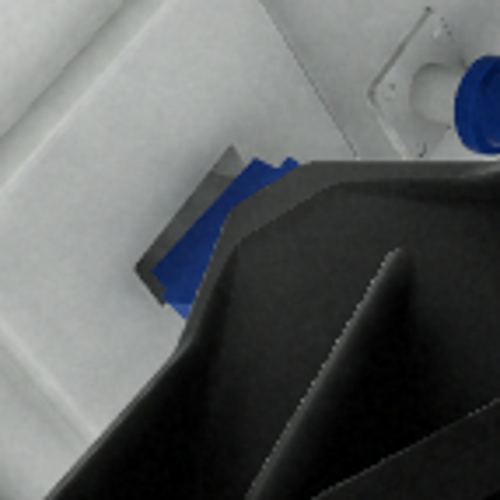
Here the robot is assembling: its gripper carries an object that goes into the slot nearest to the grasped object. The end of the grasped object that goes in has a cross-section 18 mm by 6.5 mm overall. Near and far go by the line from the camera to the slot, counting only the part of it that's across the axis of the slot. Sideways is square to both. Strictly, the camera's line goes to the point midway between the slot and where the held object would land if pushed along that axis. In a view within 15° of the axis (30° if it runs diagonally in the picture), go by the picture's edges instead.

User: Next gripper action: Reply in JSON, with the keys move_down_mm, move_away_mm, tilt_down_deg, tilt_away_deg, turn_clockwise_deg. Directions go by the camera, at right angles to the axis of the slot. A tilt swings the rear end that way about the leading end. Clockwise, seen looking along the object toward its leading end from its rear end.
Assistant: {"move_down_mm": 0.1, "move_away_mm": 0.3, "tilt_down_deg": -6, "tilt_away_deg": 20, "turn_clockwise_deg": 3}
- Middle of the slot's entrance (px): [198, 224]
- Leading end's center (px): [220, 231]
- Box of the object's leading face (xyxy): [149, 157, 288, 307]
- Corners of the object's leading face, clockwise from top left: [255, 157], [288, 193], [185, 307], [149, 271]
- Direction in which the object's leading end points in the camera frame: [-0.39, -0.03, 0.92]
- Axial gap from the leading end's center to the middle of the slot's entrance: 0.42 cm
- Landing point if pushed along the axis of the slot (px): [197, 223]
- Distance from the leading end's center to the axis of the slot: 0.03 cm
